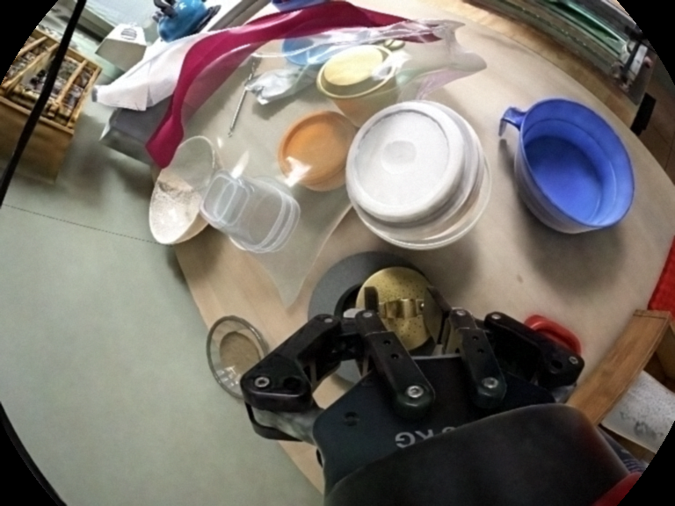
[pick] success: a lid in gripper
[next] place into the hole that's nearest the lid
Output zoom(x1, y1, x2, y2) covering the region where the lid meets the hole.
zoom(270, 190, 540, 460)
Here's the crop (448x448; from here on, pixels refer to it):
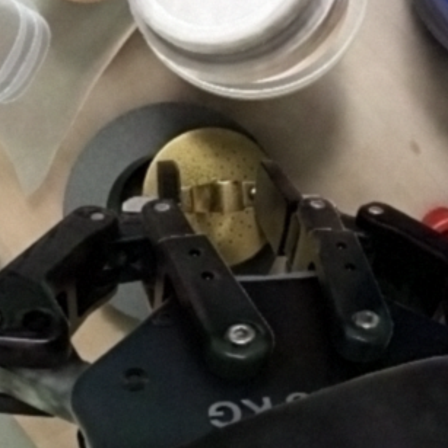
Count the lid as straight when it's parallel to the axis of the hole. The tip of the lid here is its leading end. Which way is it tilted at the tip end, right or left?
left
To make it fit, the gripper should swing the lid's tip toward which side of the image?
Right
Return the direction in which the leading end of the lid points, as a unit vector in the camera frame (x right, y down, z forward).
[0.04, 0.30, 0.95]
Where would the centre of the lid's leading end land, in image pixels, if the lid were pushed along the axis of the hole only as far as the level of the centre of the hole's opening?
(218, 196)
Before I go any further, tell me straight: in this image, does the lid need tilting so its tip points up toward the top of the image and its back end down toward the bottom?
Yes
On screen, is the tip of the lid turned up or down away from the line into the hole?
down
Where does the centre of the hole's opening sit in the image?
(166, 216)
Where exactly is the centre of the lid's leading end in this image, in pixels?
(213, 198)
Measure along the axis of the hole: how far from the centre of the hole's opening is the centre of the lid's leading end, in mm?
16 mm
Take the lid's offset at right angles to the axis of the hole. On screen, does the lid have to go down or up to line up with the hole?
Down
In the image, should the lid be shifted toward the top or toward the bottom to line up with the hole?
Toward the bottom
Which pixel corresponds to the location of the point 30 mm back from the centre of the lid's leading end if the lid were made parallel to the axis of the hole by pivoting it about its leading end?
(200, 203)
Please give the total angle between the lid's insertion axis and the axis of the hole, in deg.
21°
